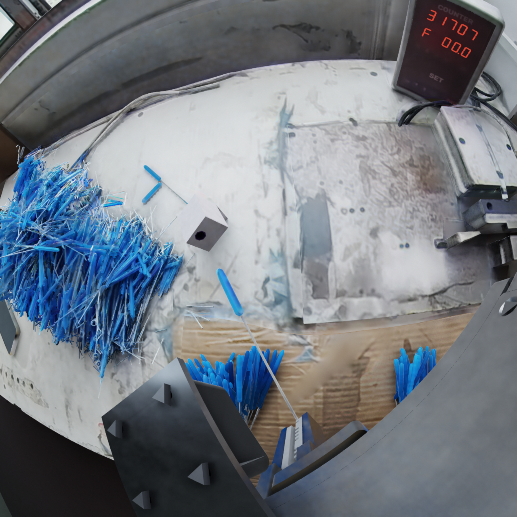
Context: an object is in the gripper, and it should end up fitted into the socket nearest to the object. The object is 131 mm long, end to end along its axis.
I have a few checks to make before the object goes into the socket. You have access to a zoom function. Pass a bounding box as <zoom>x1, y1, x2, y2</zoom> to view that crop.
<zoom>170, 200, 270, 300</zoom>
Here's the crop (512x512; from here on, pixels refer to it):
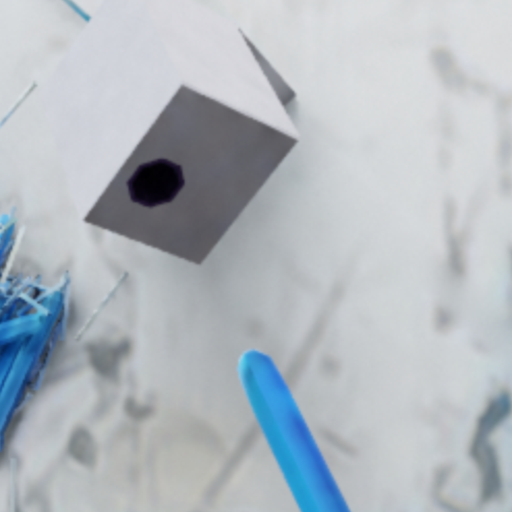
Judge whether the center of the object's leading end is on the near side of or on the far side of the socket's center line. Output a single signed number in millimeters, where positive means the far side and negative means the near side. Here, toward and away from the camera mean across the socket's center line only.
4.6
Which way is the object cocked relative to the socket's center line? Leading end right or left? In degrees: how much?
left, 1°
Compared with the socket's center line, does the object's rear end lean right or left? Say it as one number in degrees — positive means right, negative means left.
1
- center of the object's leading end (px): [249, 356]
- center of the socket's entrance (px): [156, 183]
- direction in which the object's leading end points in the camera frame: [-0.42, -0.65, 0.63]
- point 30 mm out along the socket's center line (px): [205, 299]
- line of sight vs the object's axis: 48°
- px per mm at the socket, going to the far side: 4.6
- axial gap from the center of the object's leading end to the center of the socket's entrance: 40.2 mm
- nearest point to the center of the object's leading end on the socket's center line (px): [224, 344]
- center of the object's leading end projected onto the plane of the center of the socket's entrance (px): [178, 196]
